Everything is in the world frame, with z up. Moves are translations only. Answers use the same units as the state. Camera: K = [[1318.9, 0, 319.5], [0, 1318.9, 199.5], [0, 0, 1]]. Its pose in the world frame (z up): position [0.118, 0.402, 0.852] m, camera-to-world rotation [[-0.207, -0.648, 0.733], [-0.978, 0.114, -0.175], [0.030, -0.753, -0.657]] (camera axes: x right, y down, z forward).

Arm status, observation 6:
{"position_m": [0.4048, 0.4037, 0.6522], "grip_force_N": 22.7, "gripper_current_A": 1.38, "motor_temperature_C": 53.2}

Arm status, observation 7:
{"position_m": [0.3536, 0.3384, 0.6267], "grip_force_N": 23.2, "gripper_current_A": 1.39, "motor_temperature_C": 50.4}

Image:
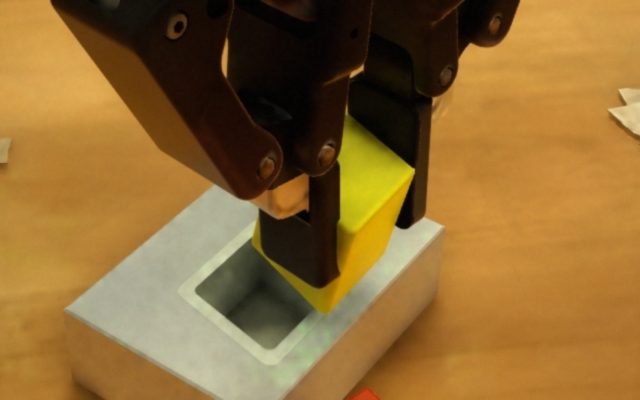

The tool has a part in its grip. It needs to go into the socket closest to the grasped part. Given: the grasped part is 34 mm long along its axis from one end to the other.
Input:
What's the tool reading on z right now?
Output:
0.6267 m
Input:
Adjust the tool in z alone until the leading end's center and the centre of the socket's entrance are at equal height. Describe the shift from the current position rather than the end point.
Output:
[0.0000, 0.0000, -0.0106]
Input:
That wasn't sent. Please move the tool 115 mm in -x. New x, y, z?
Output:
[0.2386, 0.3384, 0.6267]
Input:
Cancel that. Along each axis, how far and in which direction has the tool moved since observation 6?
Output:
[-0.0512, -0.0653, -0.0255]
